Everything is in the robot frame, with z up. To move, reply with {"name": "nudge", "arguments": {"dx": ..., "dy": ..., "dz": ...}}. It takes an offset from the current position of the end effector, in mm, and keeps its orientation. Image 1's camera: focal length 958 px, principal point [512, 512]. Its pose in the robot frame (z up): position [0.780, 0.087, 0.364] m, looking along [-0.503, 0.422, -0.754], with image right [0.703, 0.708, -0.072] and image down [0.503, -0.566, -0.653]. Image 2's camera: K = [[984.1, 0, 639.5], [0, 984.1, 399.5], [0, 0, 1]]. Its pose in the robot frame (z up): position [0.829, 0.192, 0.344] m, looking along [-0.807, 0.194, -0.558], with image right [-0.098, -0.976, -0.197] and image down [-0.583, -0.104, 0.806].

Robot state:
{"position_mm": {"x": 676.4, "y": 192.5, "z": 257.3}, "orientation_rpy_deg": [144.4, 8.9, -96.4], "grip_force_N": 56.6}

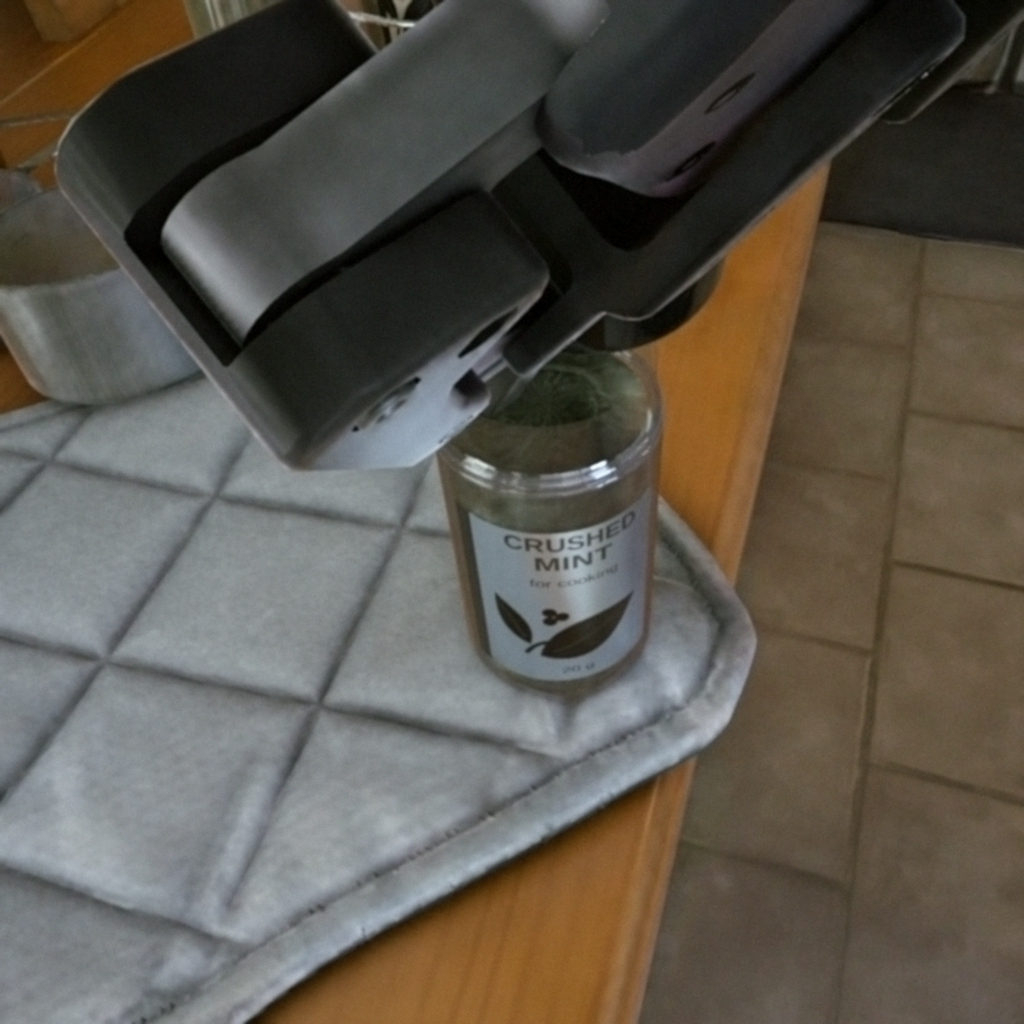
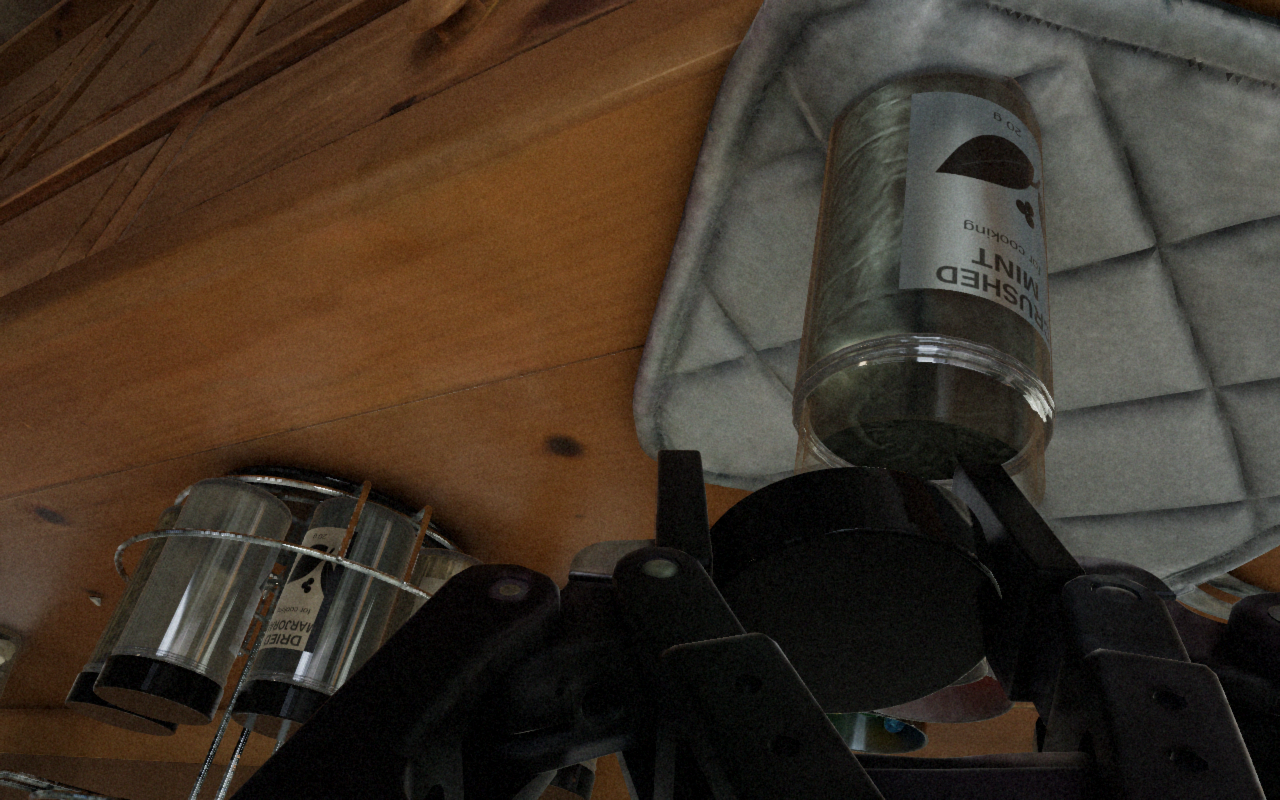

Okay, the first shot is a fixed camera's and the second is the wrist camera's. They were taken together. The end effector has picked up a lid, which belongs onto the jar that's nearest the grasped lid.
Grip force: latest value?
56.6 N
